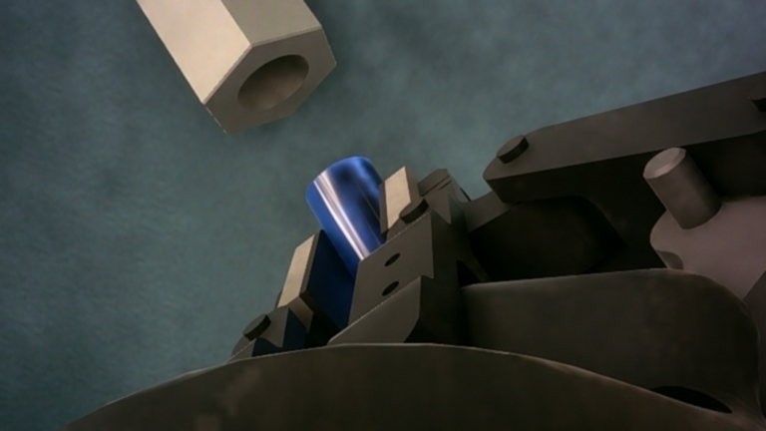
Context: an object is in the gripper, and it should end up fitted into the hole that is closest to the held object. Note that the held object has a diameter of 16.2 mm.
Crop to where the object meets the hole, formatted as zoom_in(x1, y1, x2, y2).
zoom_in(100, 0, 470, 370)
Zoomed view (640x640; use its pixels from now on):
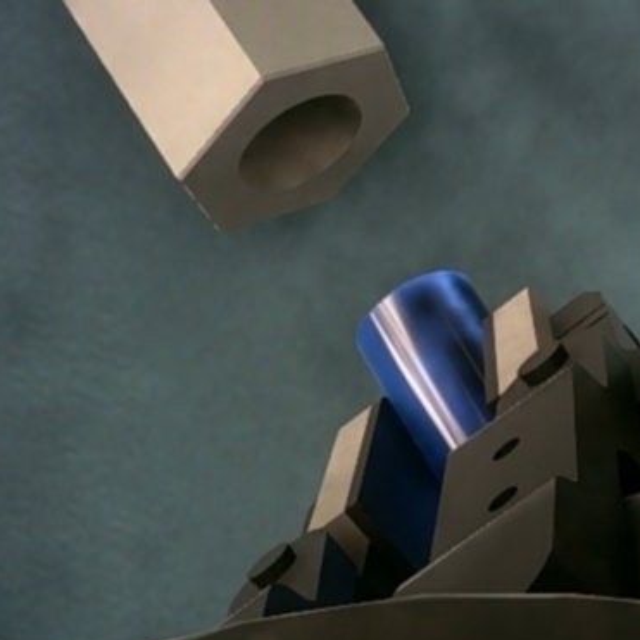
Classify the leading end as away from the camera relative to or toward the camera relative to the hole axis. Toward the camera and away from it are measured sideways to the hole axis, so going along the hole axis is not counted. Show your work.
Leading end at [414, 314], hole at [300, 145]
Gap along the axis ≈ 31.4 mm
Pushed straight in, it lands at [288, 129]
Its miss has a component of 19.3 px toward the camera
Scale that way ≈ 3.85 px/mm
Offset = 19.3 / 3.85 = 5.0 mm
=> toward
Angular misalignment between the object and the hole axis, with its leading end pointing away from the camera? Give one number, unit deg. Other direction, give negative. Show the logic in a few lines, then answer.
If it were straight, the object would be seen about 68° from end-on
It's seen about 61° from end-on
Its back end leans 68 - 61 = 7° toward the camera, so its leading end points away from the camera
=> 7
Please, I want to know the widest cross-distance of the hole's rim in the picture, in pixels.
142
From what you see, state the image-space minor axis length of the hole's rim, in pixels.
71
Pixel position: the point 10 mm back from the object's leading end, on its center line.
[452, 375]
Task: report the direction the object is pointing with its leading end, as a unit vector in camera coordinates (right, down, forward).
[-0.49, -0.76, 0.42]
